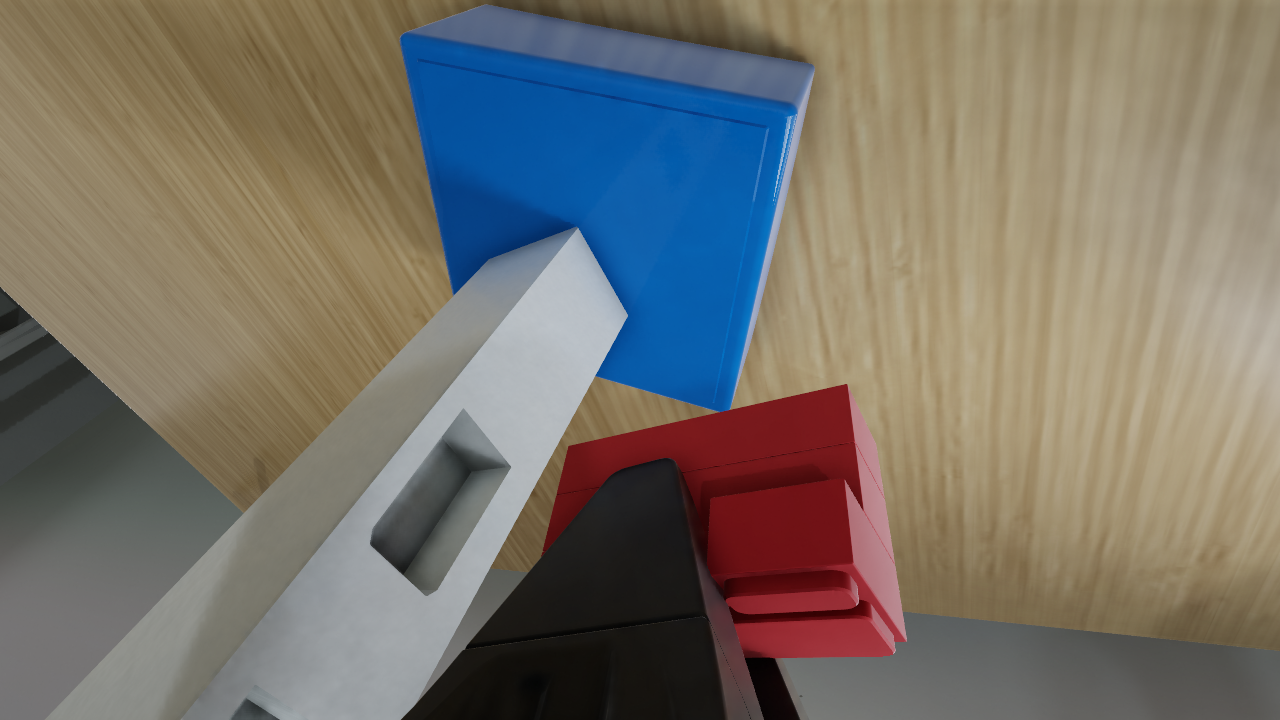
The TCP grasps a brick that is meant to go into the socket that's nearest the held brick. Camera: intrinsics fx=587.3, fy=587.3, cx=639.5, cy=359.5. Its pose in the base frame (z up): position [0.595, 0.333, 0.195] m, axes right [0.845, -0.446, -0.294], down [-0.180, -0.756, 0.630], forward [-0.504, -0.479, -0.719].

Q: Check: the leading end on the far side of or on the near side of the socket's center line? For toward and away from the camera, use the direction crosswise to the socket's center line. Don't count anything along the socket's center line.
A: near side
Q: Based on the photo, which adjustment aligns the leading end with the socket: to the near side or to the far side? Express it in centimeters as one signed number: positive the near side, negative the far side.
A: -0.3
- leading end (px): (576, 548)
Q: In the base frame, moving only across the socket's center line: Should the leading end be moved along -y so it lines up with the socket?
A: no
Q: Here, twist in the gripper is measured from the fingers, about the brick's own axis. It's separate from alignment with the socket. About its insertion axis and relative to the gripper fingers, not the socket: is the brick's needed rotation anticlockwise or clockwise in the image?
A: clockwise
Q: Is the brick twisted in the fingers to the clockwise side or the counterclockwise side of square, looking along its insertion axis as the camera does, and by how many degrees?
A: the counterclockwise side, 12 degrees
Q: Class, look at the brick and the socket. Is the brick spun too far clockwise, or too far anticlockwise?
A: anticlockwise
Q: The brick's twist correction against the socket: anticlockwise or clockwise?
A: The twist correction is clockwise.
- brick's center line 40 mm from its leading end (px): (815, 519)
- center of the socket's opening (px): (448, 498)
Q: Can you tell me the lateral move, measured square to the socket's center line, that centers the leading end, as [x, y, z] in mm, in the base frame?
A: [0.0, 3.9, -10.1]
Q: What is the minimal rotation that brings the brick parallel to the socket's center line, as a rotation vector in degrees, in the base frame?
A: [0, -5, -1]
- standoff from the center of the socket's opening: 3.5 cm
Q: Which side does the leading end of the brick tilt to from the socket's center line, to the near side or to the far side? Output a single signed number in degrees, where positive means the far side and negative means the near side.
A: -2
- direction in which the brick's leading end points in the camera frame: [-0.86, 0.25, 0.45]
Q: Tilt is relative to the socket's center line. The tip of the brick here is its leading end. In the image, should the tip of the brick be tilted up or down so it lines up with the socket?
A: up
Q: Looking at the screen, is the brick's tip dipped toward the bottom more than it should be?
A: Yes
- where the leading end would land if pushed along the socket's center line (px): (433, 552)
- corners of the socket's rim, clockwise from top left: (463, 407), (511, 466), (430, 600), (364, 539)
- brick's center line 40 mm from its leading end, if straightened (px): (816, 543)
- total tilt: 5°
